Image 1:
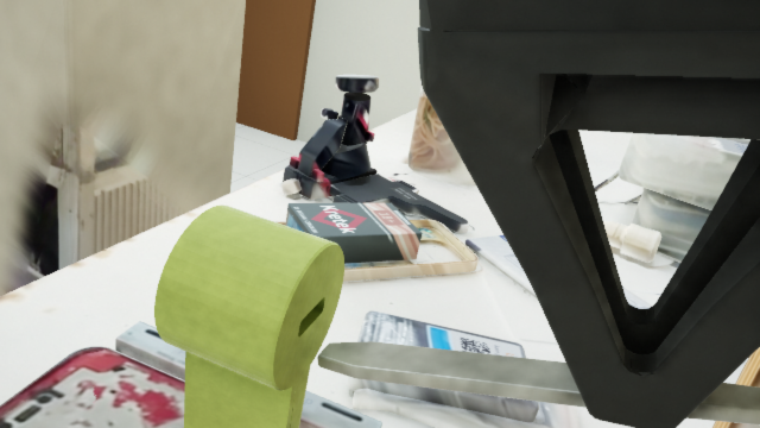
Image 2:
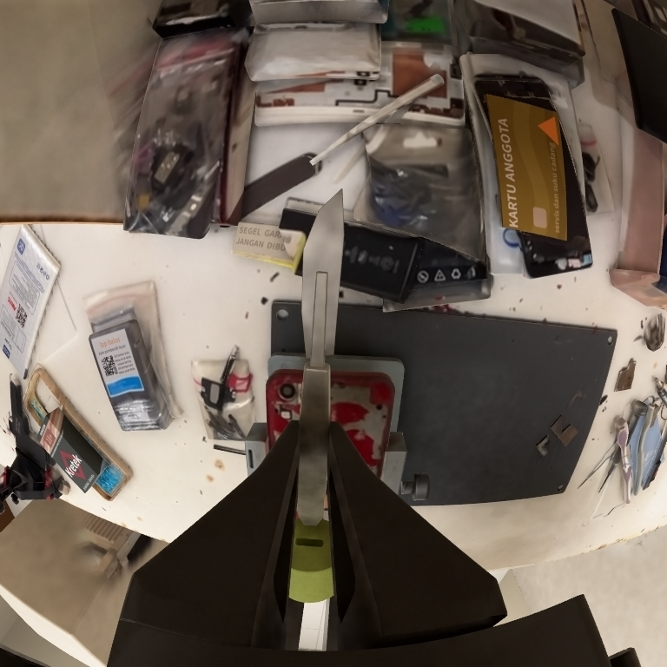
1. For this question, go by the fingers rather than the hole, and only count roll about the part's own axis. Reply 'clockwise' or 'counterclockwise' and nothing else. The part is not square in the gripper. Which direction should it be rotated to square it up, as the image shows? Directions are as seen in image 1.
counterclockwise
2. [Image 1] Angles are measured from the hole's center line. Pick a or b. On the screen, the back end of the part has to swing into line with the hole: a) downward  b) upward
a
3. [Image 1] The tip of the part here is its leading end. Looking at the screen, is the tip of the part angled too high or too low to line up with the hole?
Too low
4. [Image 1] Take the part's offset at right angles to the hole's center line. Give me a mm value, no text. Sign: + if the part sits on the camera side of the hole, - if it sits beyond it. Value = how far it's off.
-6
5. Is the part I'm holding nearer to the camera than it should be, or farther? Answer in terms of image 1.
It's farther than it should be.
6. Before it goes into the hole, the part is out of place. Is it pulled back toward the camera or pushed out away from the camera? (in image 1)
Pushed out
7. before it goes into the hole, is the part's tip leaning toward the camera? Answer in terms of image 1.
no
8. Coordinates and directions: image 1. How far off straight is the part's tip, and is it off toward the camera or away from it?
13°, away from the camera
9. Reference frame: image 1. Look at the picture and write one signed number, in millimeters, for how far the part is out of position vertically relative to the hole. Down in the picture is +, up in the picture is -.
+7 mm
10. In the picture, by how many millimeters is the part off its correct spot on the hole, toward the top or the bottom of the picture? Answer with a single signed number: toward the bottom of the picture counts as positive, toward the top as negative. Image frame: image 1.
+7 mm
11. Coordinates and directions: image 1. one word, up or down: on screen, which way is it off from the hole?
down
